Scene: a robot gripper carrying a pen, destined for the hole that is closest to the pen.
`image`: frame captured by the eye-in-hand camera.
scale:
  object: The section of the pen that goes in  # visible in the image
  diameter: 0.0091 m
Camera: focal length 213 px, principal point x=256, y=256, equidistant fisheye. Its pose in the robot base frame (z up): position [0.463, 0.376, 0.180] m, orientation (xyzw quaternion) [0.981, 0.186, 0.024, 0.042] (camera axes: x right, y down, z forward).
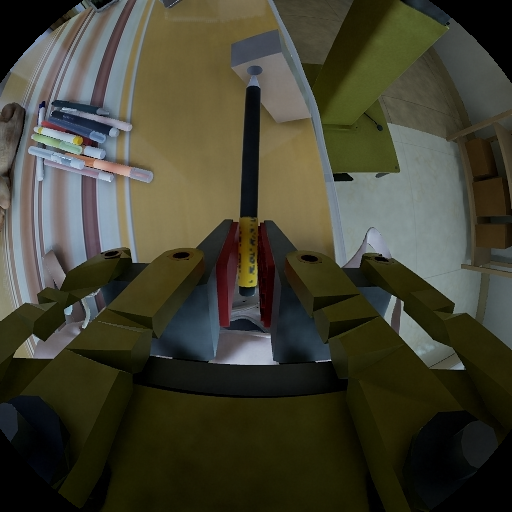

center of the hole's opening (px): x=254, y=70
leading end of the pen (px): x=254, y=75
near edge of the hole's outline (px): x=254, y=65
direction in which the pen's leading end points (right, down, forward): [0.03, -1.00, -0.09]
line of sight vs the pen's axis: 46°
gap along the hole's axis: 1.5 mm
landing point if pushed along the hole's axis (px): x=253, y=73

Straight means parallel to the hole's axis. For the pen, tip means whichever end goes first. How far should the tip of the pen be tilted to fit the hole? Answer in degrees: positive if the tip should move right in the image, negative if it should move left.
-4°

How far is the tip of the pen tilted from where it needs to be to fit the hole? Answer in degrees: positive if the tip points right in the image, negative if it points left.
+4°

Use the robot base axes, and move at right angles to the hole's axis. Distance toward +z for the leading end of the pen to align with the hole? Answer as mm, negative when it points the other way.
3.2

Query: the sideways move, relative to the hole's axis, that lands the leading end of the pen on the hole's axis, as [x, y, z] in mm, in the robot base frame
[0.4, 0.2, 3.2]

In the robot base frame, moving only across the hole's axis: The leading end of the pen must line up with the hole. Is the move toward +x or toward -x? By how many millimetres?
+x, 0.4 mm

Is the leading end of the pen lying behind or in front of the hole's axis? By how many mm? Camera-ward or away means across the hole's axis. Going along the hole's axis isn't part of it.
behind, 3.1 mm

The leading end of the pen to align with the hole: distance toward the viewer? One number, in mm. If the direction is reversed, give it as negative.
3.1

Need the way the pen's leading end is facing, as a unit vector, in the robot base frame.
[-0.34, 0.94, 0.00]

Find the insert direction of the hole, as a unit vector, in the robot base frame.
[-0.40, 0.91, 0.00]
